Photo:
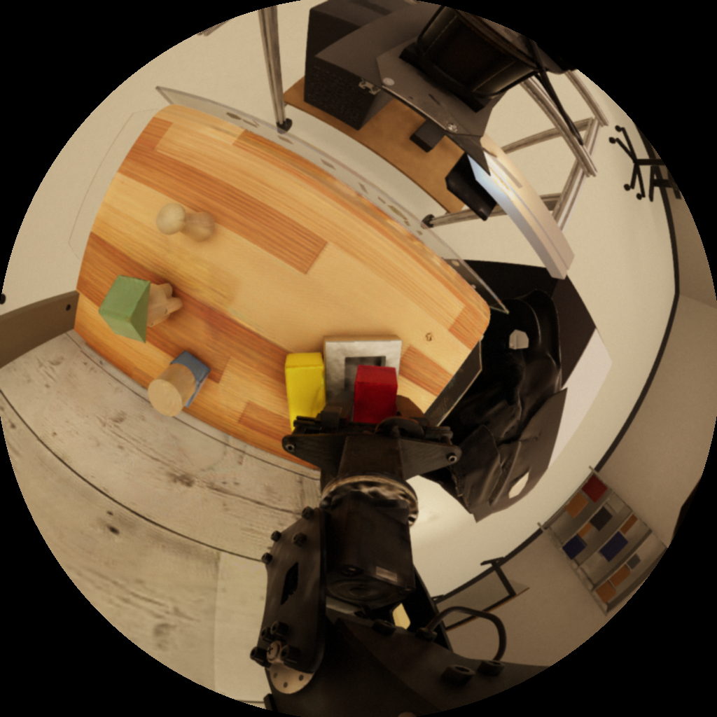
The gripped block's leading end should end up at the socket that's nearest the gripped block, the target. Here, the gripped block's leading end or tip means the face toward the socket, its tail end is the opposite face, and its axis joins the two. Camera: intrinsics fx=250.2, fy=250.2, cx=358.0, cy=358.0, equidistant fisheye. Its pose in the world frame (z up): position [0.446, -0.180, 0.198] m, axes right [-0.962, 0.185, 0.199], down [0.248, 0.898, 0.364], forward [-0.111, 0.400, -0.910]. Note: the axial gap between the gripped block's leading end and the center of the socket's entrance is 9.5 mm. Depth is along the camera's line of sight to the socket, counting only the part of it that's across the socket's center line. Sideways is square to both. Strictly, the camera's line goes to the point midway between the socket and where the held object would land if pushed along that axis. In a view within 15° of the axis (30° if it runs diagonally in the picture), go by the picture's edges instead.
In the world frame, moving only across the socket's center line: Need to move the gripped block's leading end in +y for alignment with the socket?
no

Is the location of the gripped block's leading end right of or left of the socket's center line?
right

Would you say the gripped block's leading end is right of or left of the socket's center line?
right

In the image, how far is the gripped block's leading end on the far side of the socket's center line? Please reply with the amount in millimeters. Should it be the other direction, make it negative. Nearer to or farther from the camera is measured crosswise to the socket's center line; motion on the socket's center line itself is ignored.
4.1

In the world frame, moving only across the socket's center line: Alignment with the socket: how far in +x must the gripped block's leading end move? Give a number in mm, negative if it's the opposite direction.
5.8

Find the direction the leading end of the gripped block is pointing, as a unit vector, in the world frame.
[-0.27, 0.05, -0.96]

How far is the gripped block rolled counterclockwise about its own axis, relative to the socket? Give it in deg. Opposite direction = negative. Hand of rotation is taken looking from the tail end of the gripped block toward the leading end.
0

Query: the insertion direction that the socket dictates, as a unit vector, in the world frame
[0.00, 0.00, -1.00]

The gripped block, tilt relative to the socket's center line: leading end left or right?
right
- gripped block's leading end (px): (373, 399)
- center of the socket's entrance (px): (363, 392)
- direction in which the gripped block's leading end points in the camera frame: [0.08, -0.37, 0.93]
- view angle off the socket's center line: 32°
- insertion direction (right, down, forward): [-0.20, -0.36, 0.91]
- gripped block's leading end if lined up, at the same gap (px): (366, 398)
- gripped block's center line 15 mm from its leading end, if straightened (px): (378, 409)
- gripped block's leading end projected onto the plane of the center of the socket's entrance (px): (371, 393)
